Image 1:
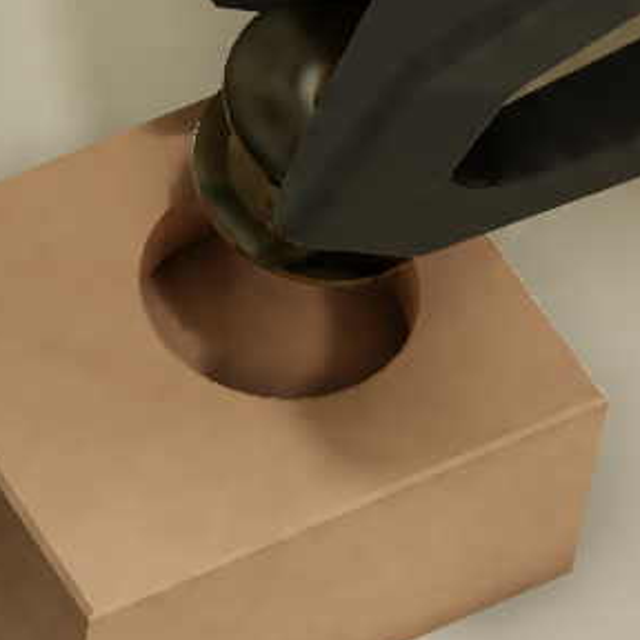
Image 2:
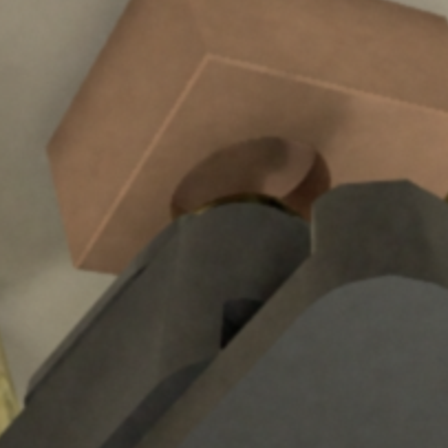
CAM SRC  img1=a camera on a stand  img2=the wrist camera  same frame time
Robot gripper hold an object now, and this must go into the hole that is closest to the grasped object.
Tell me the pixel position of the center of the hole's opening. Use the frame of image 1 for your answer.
(279, 284)
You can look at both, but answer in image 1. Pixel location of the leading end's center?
(316, 175)
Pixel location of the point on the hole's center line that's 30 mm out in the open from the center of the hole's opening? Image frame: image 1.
(317, 50)
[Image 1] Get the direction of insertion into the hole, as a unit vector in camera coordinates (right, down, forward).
[-0.08, 0.58, 0.81]
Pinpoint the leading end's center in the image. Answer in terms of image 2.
(236, 255)
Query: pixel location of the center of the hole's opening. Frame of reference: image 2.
(251, 197)
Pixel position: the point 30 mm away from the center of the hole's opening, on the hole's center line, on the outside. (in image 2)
(311, 371)
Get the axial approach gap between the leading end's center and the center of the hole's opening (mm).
9.2 mm
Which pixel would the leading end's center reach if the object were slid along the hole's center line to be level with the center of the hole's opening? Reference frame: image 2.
(219, 204)
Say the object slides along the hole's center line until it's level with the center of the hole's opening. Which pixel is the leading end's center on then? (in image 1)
(304, 245)
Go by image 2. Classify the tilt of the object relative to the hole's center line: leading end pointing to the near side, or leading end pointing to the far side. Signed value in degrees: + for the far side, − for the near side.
10
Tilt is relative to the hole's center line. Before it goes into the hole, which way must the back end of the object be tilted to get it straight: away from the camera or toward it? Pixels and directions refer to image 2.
The back end must be tilted 10° away from the camera.
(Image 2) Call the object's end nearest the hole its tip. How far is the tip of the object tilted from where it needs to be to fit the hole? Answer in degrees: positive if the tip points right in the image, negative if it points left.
-3°
